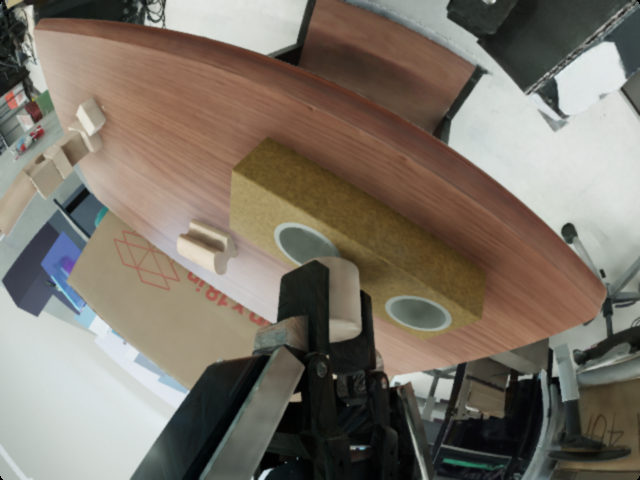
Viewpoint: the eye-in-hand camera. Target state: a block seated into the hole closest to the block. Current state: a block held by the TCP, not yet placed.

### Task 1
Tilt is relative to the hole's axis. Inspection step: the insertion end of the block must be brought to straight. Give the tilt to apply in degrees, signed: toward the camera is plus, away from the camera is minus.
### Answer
8°

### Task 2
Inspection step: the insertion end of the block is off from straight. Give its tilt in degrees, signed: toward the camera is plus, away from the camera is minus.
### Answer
-8°

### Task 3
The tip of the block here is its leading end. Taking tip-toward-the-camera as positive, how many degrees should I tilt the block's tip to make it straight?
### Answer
8 degrees

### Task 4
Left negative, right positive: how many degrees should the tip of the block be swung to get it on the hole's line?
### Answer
23°

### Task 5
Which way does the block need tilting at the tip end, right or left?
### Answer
Right

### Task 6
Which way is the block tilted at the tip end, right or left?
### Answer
Left

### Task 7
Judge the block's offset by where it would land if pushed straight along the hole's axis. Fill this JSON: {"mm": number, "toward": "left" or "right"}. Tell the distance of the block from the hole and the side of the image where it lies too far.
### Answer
{"mm": 14, "toward": "right"}

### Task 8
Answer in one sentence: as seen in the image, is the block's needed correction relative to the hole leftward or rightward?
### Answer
Its needed correction is leftward.

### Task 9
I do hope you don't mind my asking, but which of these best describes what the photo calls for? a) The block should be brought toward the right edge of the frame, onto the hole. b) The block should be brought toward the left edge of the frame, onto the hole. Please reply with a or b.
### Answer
b
